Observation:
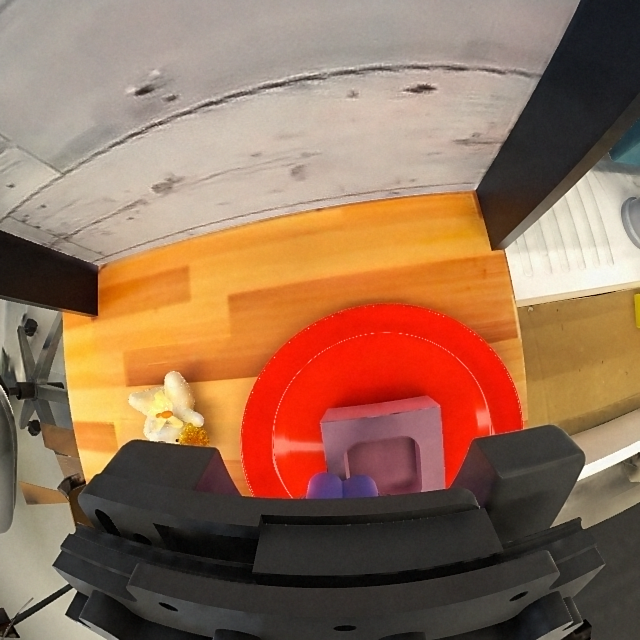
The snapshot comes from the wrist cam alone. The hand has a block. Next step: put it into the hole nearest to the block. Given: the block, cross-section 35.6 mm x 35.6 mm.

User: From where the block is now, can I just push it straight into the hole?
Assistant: Not yet. Tilt the block's tail end 5° to the left, pivoting on its leading end. Roll it 13° anticlockwise, as seen from its tail end. Move the block 22.9 mm to the right and 13.7 mm nearer to the camera. Then push it straight in.

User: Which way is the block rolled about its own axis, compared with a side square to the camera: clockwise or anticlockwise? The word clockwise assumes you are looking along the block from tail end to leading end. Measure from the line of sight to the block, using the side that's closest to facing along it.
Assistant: clockwise

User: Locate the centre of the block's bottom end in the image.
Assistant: (340,502)

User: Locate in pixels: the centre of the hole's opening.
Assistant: (384,473)

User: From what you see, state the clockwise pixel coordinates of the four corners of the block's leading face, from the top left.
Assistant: (310,470), (378,475), (369,531), (304,526)

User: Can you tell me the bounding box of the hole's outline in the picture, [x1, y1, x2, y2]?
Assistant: [342, 433, 423, 509]

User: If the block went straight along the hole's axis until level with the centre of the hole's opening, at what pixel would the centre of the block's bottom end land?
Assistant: (342,494)

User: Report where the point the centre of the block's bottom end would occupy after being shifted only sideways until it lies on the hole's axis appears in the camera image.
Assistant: (384,480)
